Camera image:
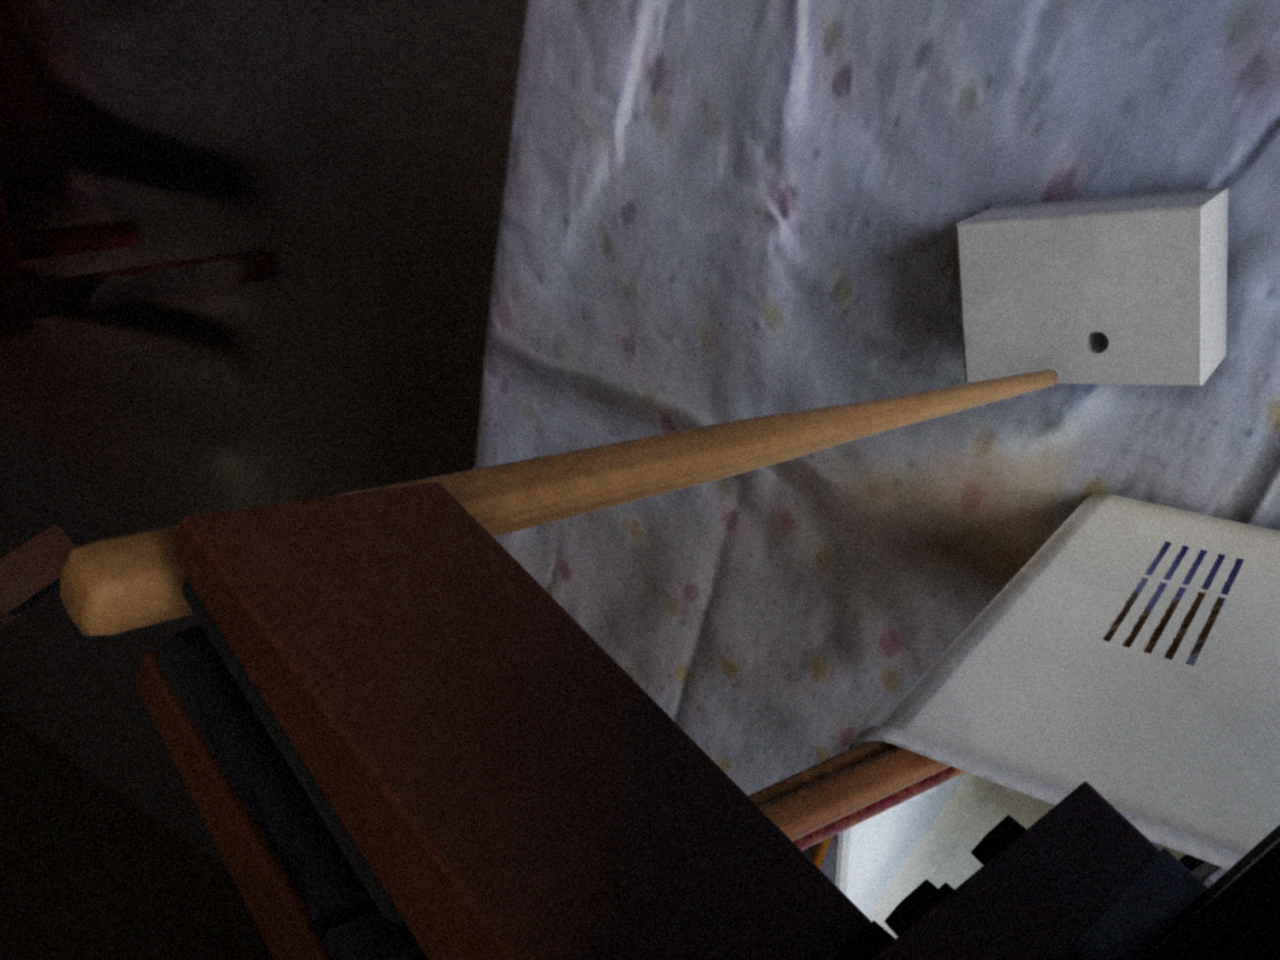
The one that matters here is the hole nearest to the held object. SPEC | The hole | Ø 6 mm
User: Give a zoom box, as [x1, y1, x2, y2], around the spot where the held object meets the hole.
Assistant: [1010, 310, 1130, 430]
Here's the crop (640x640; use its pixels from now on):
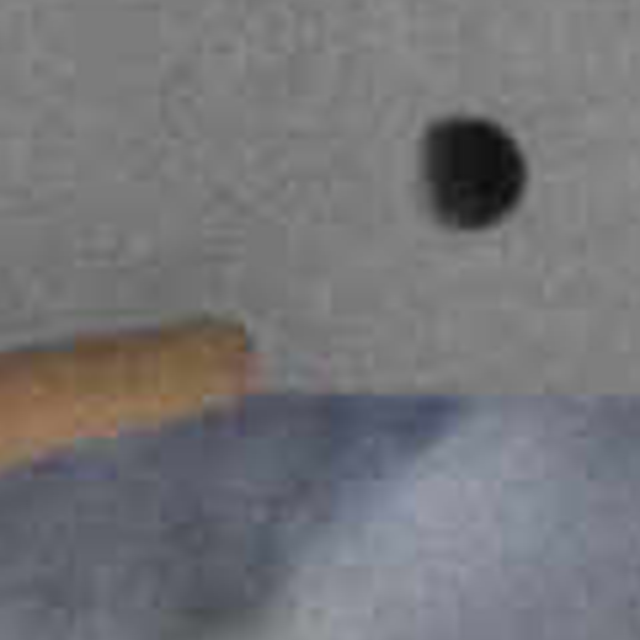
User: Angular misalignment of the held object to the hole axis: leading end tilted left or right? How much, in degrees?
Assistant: Right, 3°
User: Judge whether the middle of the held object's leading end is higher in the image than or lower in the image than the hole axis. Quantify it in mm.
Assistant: Lower, 1.6 mm
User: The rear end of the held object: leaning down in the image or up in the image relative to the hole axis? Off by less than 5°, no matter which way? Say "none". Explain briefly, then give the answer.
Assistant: Leading end at (220, 360)
20 mm back along its center line: (72, 392)
If it were straight, that would be at (85, 475)
The difference has a component of 76.0 px up in the image
At about 20.98 px/mm, that's 76.0 / 20.98 = 3.6 mm
Its rear end leans asin(3.6 / 20) = 10° that way, so its leading end points down in the image
So: Up
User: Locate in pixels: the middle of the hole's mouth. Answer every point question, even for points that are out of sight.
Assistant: (464, 174)
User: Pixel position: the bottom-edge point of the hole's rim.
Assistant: (454, 230)
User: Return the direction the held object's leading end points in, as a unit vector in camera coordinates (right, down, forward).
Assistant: [0.62, -0.15, 0.77]
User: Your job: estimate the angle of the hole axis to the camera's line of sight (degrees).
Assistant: 20°
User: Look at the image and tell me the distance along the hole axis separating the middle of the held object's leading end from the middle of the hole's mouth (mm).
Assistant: 32.8 mm
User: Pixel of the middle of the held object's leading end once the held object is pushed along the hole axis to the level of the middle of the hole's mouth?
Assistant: (413, 195)
